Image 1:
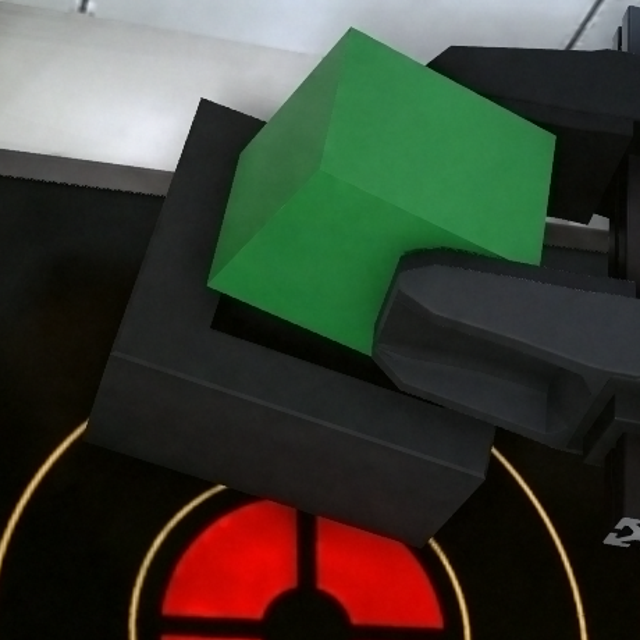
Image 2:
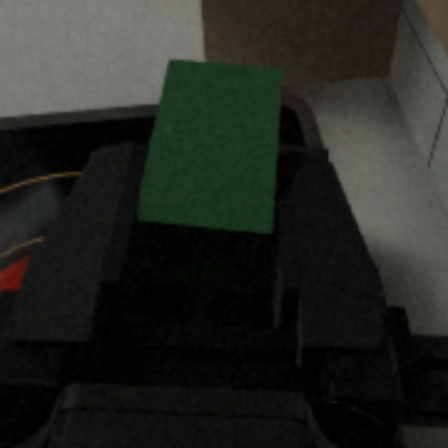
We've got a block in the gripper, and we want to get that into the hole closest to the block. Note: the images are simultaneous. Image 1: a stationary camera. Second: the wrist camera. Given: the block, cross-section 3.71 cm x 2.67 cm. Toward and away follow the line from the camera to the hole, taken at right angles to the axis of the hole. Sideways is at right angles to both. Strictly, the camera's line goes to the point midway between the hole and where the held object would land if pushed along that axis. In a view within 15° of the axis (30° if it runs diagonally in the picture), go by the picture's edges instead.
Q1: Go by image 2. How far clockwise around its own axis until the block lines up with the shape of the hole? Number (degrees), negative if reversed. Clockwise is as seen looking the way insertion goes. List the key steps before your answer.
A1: Across its bottom, its midline runs from (168, 204) to (271, 214)
Matched to the hole, that would run from (168, 201) to (271, 217)
So it's rolled about 3° counterclockwise
Final answer: 3
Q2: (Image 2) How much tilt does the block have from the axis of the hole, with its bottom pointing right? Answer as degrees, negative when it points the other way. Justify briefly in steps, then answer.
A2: Bottom at (219, 209)
30 mm back along its center line: (216, 155)
If it were straight, that would be at (216, 130)
The difference has a component of 1.6 px left
At about 4.44 px/mm, that's 1.6 / 4.44 = 0.4 mm
Its top leans asin(0.4 / 30) = 1° that way, so its bottom points right
Final answer: 1
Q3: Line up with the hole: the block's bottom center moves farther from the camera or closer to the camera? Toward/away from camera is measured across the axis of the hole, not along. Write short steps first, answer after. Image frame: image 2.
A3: Image 2: bottom at (219, 209), hole at (212, 242)
Image 1: bottom at (324, 263), hole at (350, 293)
Let g be the gap along the axis, d the offset away from image 2's camera, and s the offset to the right in image 2
s ≈ 2.1 mm
In image 2 it looks 7.4 mm out along the axis: 0.52 g + 0.85 d - 0.01 s = 7.4
In image 1 it looks 2.2 mm out along the axis: 0.54 g - 0.36 d + 0.76 s = 2.2
Solving: g = 4.9 mm, d = 5.7 mm
Final answer: Closer
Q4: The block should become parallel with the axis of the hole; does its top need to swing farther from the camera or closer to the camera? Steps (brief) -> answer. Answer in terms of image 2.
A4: If it were straight, the block would be seen about 34° from end-on
It's seen about 22° from end-on
Its top leans 34 - 22 = 12° closer to the camera, so its bottom points farther from the camera
Final answer: Farther
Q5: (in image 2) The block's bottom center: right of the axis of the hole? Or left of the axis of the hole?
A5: Right
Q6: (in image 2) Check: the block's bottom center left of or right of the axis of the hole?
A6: Right
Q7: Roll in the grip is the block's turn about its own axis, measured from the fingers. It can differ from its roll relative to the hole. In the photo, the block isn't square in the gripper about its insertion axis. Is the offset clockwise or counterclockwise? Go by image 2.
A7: Clockwise
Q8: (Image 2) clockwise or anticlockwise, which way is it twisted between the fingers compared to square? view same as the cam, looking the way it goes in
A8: clockwise
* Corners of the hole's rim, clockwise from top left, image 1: (257, 180), (477, 261), (444, 408), (210, 328)
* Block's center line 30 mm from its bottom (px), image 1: (416, 178)
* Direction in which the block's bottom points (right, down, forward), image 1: [-0.56, 0.37, 0.75]
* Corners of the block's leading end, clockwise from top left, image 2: (180, 137), (276, 146), (266, 294), (153, 282)
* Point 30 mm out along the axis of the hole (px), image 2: (208, 165)
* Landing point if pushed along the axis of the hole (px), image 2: (220, 220)
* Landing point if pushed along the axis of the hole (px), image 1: (317, 277)
